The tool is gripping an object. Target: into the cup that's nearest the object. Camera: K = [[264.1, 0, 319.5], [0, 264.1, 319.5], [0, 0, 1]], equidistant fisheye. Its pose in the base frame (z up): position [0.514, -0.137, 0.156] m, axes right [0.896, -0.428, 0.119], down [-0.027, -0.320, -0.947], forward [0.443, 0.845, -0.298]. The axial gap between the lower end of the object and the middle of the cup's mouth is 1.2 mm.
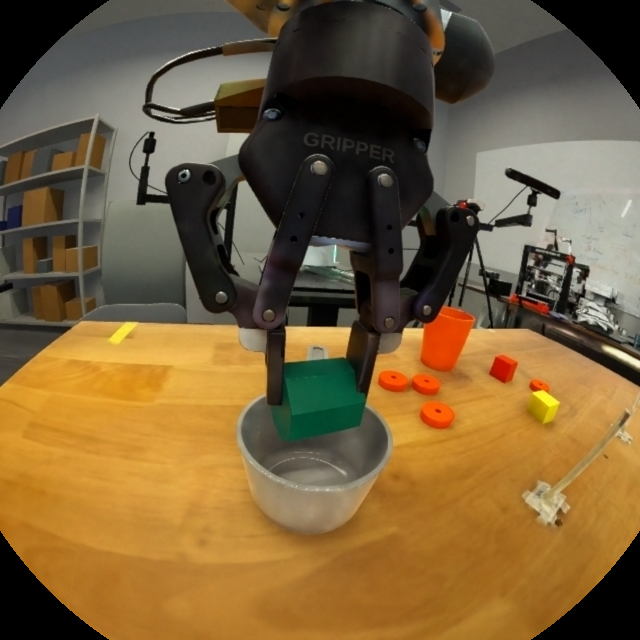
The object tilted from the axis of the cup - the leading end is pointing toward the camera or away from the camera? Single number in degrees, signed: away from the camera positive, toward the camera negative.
0
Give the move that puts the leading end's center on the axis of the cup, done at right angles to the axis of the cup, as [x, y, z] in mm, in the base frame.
[3.2, -1.1, 0.0]
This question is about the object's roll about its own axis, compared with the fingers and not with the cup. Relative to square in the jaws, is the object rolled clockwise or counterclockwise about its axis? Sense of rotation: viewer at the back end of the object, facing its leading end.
Counterclockwise
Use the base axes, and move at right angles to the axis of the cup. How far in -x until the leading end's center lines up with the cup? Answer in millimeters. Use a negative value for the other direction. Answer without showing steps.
-3
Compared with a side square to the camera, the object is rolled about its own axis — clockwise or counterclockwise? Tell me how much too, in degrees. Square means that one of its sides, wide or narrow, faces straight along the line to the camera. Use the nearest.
Counterclockwise, 27 deg
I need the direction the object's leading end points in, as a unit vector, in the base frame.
[0.01, 0.01, -1.00]
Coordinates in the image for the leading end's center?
[310, 425]
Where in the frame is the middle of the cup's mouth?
[315, 427]
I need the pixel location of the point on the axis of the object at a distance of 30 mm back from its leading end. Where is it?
[316, 379]
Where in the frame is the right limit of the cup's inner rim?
[387, 434]
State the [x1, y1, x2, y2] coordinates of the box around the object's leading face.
[272, 410, 348, 443]
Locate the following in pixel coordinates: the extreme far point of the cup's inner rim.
[320, 389]
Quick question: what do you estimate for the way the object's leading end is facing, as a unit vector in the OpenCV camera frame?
[-0.12, 0.95, 0.31]
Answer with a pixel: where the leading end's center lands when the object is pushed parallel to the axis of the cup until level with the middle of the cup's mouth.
[309, 427]
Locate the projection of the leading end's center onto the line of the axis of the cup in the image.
[316, 425]
